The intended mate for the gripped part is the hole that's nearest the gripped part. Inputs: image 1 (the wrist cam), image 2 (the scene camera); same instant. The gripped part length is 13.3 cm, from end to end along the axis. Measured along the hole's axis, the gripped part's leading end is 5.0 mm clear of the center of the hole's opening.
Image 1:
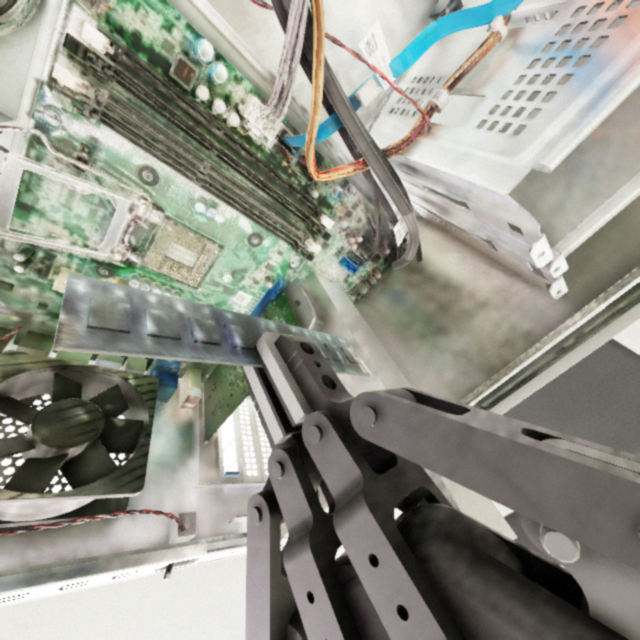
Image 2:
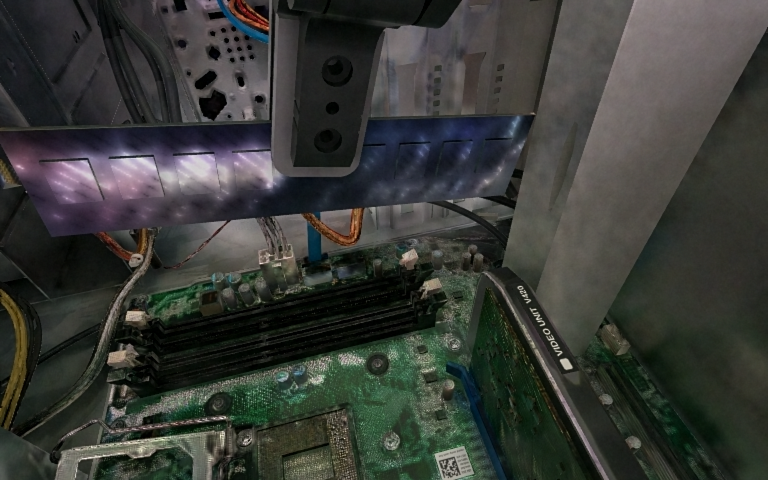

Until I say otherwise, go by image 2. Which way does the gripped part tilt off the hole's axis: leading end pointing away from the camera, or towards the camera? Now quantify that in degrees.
9 deg away

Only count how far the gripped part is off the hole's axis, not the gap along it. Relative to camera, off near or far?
Far

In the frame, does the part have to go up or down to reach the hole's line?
It has to go down in the frame.

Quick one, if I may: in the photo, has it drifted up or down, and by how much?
Up, 6.7 mm

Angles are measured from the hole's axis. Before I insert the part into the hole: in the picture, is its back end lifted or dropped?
Lifted

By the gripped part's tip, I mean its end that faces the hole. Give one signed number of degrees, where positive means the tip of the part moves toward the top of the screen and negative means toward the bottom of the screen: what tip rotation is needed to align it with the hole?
6

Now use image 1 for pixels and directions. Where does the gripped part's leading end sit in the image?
(357, 356)

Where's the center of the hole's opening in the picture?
(348, 380)

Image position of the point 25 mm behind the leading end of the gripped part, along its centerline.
(331, 351)

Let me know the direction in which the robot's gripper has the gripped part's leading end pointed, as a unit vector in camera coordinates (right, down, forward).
[0.68, 0.19, 0.71]

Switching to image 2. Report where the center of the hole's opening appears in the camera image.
(561, 170)

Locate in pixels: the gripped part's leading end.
(517, 156)

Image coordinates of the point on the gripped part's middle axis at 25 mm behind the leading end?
(447, 161)

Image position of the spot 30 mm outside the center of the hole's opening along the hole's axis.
(464, 189)

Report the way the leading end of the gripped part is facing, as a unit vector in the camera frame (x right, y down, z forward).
[0.95, -0.11, 0.29]

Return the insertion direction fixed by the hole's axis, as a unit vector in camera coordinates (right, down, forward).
[0.97, -0.20, 0.14]

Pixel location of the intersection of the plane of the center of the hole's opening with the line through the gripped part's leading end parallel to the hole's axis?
(532, 153)

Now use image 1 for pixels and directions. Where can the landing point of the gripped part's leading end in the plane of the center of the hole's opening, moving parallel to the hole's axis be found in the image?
(362, 358)
